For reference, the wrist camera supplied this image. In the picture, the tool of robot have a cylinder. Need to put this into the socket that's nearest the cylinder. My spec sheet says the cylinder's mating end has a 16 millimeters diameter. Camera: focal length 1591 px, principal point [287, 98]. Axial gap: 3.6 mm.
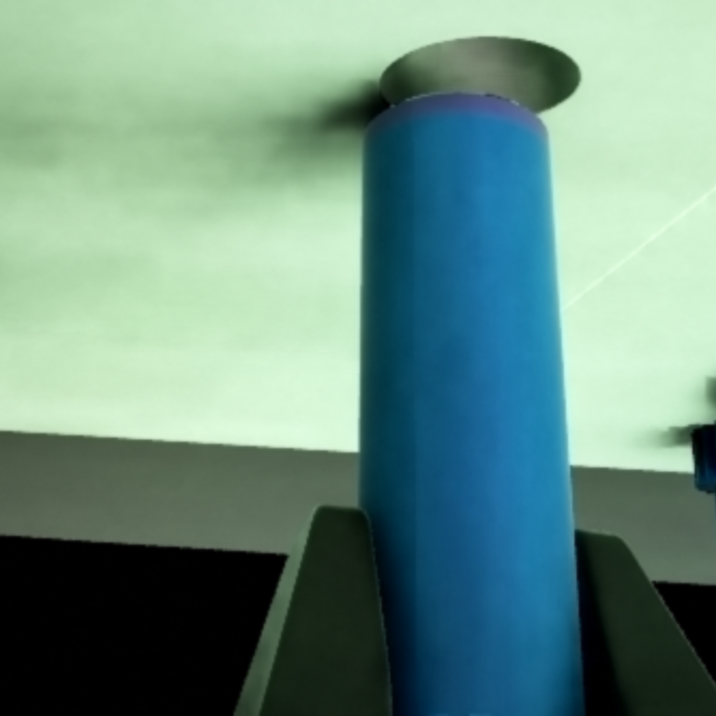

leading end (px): [455, 137]
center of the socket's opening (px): [479, 84]
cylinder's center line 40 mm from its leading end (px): [466, 610]
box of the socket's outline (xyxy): [380, 38, 578, 124]
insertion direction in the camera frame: [0.01, -0.90, 0.43]
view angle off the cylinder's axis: 59°
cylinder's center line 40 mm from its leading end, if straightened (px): [475, 623]
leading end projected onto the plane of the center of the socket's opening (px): [453, 100]
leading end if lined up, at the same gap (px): [481, 122]
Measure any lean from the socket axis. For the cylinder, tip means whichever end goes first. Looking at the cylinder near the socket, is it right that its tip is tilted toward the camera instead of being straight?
No
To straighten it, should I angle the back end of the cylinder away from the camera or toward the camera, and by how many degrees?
Away from the camera, 7 degrees
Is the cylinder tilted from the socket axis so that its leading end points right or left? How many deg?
right, 1°
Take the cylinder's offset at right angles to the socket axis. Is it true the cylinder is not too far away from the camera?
No
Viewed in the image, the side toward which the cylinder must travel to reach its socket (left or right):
Right
